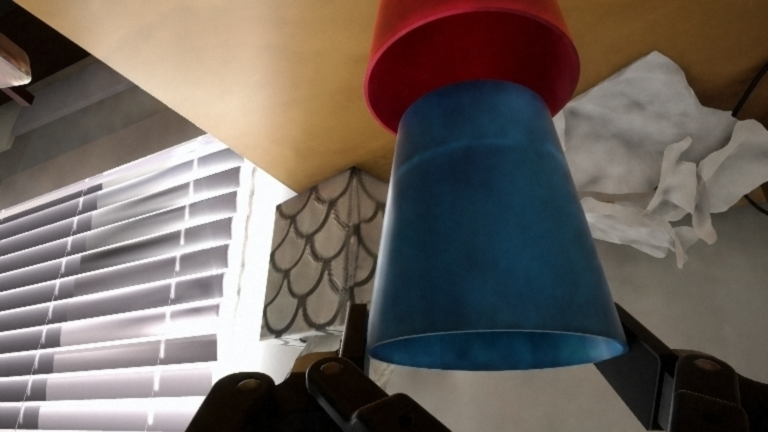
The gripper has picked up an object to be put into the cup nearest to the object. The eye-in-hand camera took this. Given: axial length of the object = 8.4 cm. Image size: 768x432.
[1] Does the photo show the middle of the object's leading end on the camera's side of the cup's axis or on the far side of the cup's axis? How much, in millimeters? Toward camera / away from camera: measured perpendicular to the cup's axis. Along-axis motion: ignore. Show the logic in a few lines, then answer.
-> Leading end at (472, 129), cup at (468, 92)
Gap along the axis ≈ 8.2 mm
Pushed straight in, it lands at (471, 111)
Its miss has a component of 19.1 px away from the camera
Scale that way ≈ 1.66 px/mm
Offset = 19.1 / 1.66 = 11.5 mm
Answer: 11.5 mm to the far side
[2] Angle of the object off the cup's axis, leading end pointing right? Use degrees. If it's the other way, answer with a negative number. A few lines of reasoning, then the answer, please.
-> Leading end at (472, 129)
50 mm back along its center line: (481, 252)
If it were straight, that would be at (481, 252)
The difference has a component of 0.2 px right
At about 3.04 px/mm, that's 0.2 / 3.04 = 0.1 mm
Its tail end leans asin(0.1 / 50) = 0° that way
Answer: 0
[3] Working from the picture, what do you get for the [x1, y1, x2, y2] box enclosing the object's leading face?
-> [398, 78, 550, 167]
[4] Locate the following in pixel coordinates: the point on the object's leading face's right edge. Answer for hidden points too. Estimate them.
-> (550, 120)
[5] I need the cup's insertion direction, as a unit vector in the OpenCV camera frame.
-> [0.02, -0.91, 0.42]
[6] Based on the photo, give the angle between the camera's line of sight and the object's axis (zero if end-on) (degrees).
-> 55
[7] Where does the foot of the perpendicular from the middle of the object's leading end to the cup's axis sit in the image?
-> (469, 111)
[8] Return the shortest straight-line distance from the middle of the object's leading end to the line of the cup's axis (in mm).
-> 11.5
